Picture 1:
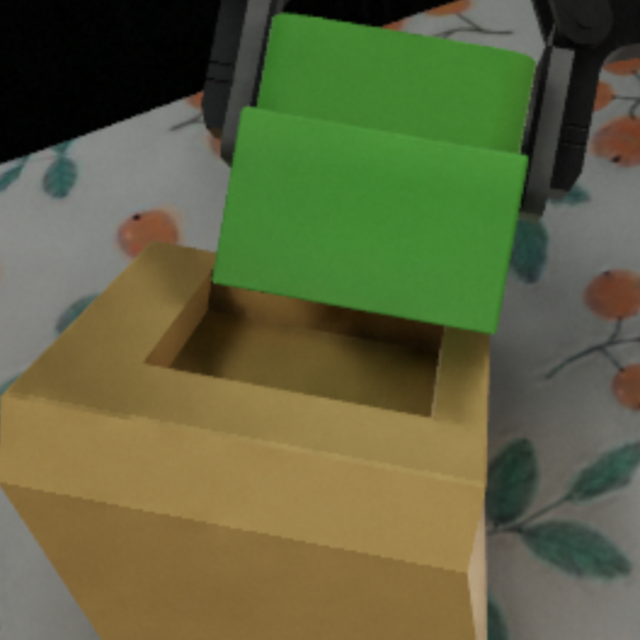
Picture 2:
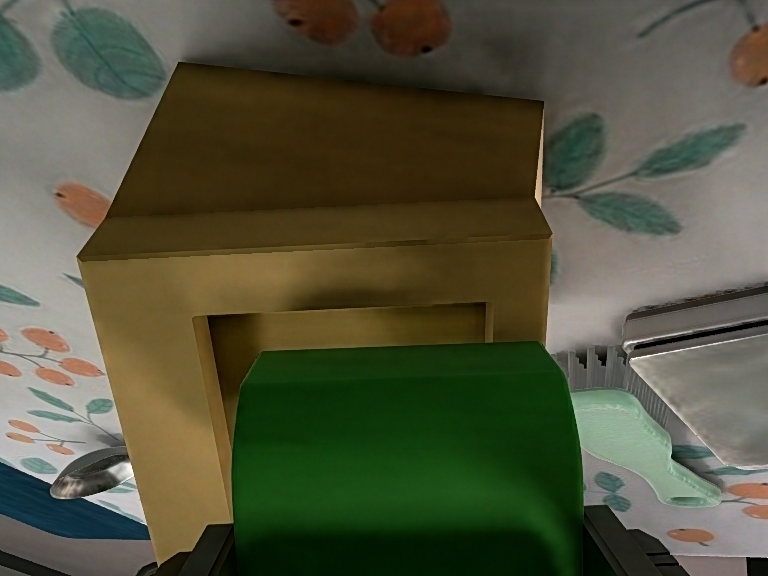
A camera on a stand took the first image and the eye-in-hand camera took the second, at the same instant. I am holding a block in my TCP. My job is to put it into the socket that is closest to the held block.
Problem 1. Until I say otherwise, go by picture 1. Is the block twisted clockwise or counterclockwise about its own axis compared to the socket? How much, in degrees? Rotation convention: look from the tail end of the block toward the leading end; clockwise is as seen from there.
1° clockwise
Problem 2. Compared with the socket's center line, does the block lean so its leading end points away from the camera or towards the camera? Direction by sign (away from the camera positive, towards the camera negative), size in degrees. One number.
-18
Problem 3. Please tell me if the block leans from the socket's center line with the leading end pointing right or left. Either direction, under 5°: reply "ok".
ok
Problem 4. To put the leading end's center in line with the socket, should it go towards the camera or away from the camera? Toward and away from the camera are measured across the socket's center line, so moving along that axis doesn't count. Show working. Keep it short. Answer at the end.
Picture 1: leading end at (362, 304), socket at (310, 335)
Picture 2: leading end at (404, 479), socket at (352, 429)
Let g be the gap along the axis, d the offset away from picture 1's camera, and s the offset to the right in picture 1
s ≈ 11.4 mm
In picture 1 it looks 9.2 mm out along the axis: 0.92 g + 0.39 d - 0.01 s = 9.2
In picture 2 it looks 10.9 mm out along the axis: 0.63 g - 0.77 d - 0.13 s = 10.9
Solving: g = 12.6 mm, d = -5.8 mm
Answer: Away
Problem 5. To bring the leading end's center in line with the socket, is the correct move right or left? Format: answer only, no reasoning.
Left
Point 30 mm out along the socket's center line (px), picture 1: (327, 221)
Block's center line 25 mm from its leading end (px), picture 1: (381, 201)
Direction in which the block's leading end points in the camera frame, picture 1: [-0.18, 0.98, 0.04]
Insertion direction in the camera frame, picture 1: [-0.15, 0.92, 0.35]
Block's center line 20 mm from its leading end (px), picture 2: (407, 521)
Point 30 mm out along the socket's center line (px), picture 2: (349, 523)
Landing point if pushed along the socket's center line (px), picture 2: (402, 442)
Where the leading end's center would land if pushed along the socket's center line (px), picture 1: (354, 351)
